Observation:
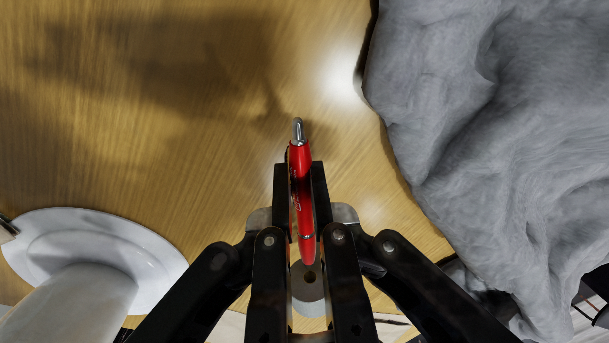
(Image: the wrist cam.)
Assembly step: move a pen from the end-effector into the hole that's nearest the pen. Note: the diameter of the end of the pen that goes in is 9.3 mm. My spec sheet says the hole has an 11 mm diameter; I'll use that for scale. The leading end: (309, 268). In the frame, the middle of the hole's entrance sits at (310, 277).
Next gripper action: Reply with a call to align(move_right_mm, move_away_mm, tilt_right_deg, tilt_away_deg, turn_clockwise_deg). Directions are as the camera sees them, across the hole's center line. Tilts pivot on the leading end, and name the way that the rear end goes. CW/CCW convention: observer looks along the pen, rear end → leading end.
align(-0.5, -4.7, -3, 8, 0)
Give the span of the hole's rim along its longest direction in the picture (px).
13 px
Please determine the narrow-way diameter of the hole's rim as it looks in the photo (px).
12 px
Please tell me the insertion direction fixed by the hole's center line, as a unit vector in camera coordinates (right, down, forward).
[0.12, 0.85, 0.51]
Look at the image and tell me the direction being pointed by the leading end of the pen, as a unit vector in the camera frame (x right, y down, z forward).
[0.05, 0.78, 0.62]
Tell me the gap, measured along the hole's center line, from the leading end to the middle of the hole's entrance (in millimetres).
4.6 mm
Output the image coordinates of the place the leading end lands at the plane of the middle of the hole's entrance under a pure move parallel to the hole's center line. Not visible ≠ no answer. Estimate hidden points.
(309, 271)
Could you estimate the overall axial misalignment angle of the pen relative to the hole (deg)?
8°
